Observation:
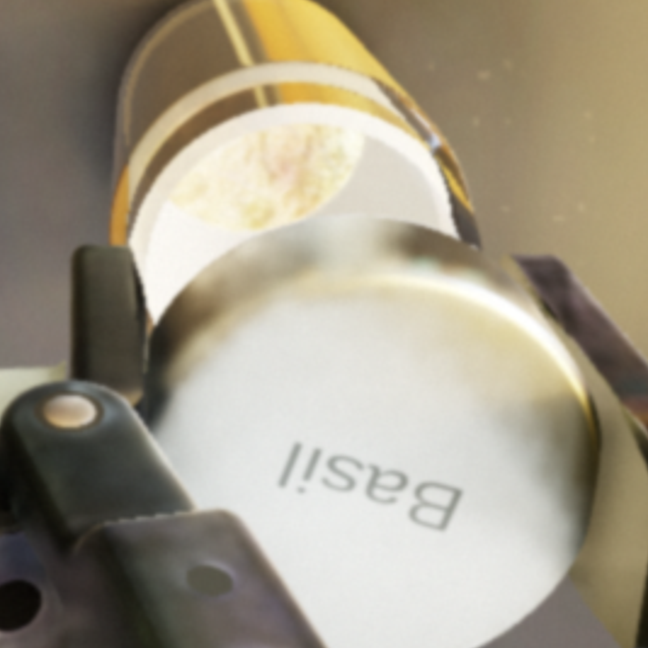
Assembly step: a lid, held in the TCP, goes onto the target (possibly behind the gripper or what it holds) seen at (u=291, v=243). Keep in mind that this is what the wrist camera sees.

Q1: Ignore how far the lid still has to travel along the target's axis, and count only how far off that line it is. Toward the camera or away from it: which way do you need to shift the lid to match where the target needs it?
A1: Toward
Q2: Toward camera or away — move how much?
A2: 10 mm toward the camera.
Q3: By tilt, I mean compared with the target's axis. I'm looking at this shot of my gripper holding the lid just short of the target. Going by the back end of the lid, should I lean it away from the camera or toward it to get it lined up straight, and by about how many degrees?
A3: Toward the camera, 7°
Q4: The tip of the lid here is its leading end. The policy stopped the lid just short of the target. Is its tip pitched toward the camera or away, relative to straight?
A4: Its tip is pitched toward the camera.
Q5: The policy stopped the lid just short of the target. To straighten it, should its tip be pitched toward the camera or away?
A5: Its tip should be pitched away from the camera.
